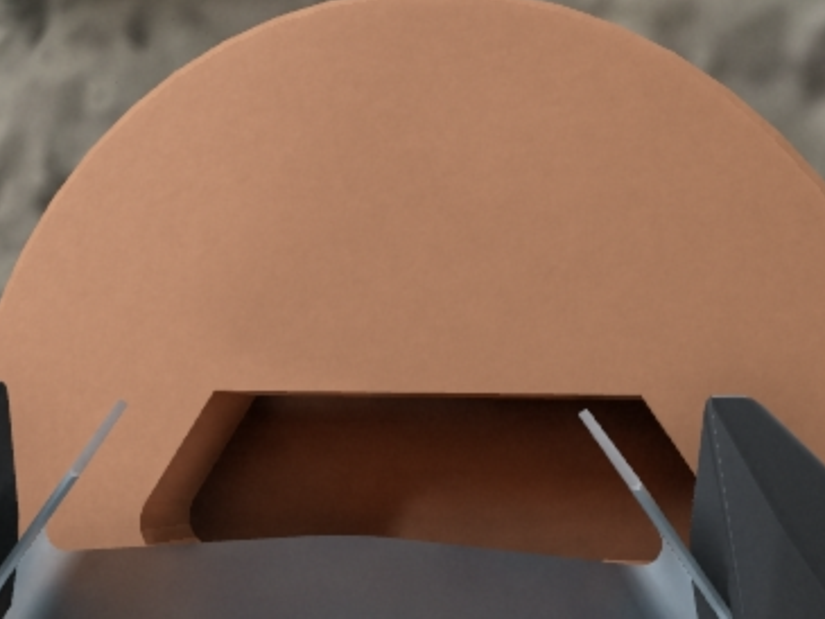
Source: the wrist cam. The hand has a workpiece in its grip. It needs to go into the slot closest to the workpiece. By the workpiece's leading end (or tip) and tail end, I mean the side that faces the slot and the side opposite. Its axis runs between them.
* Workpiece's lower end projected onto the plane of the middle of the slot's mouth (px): [388, 481]
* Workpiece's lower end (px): [351, 485]
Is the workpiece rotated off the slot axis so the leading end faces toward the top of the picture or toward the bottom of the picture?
Up
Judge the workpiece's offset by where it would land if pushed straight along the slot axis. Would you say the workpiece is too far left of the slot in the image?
Yes
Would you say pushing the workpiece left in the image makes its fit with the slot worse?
Yes
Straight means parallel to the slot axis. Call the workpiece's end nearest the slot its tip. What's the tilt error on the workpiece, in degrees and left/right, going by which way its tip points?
11° left
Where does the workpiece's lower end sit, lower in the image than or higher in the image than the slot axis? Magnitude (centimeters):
0.0 cm
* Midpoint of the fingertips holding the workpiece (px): [353, 464]
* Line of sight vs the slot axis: 9°
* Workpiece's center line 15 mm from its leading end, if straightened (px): [305, 490]
